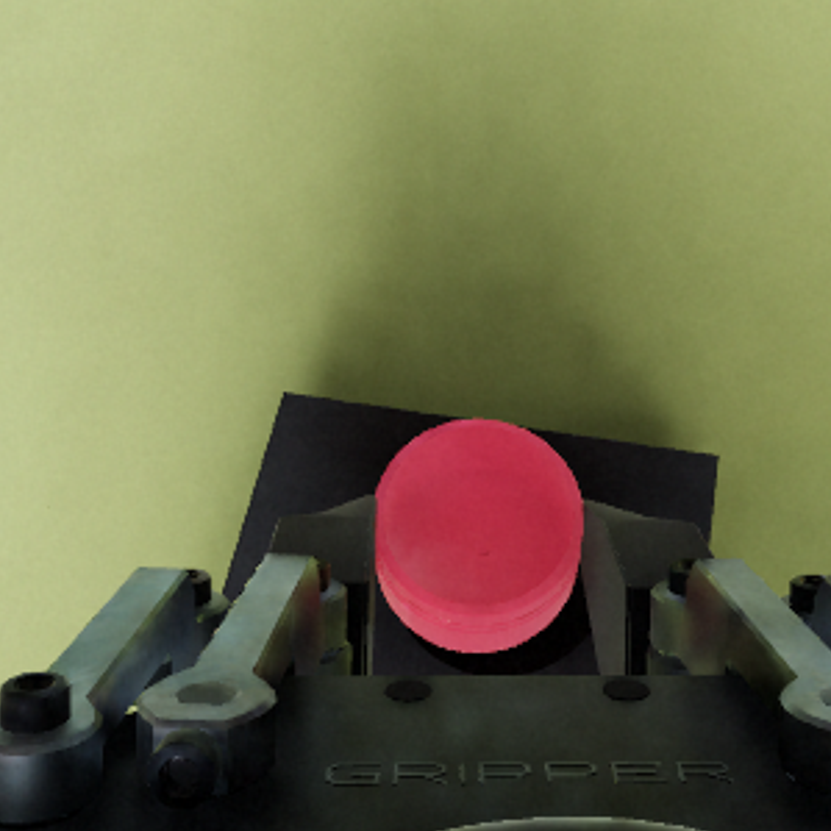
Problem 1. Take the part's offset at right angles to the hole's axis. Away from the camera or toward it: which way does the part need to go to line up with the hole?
toward
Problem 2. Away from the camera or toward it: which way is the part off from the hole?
away
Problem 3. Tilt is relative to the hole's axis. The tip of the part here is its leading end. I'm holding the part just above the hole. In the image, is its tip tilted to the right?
No
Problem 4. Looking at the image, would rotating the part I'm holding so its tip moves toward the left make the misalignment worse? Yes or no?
Yes
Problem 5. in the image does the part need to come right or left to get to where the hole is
right
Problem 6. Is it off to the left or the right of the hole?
left
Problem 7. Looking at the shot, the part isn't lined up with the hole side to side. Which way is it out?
Left
